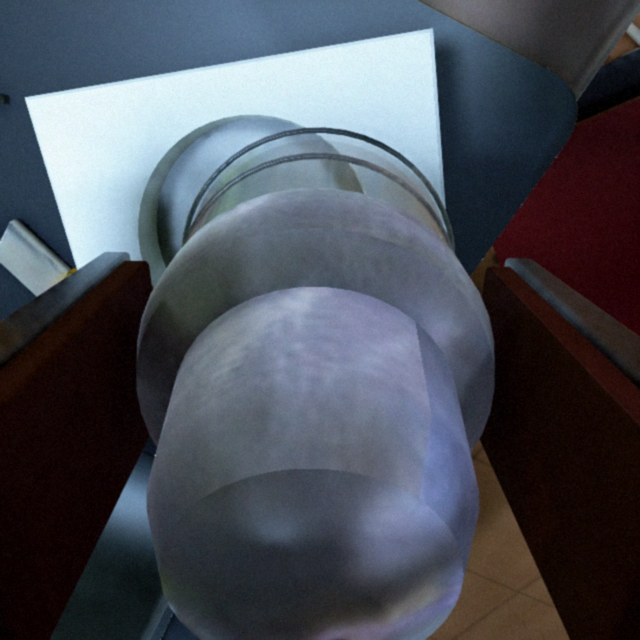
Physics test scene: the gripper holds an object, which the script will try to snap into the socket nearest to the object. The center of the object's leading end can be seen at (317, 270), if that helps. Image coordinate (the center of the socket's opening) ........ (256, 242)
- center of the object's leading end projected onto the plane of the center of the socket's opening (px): (319, 253)

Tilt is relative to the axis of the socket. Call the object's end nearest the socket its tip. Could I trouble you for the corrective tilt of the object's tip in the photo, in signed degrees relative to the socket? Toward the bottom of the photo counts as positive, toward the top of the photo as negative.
+7.8°

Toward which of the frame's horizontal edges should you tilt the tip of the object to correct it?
Toward the bottom edge
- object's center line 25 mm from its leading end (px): (316, 328)

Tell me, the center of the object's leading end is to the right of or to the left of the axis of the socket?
right

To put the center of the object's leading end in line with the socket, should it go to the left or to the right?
left
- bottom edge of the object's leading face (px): (318, 383)

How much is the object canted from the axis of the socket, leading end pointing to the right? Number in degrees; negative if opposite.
-0.6

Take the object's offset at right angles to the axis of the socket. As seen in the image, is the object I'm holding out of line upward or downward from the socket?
downward

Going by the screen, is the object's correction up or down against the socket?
The correction is up on the screen.
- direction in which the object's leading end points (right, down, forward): [0.00, -0.44, 0.90]
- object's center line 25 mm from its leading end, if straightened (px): (314, 307)
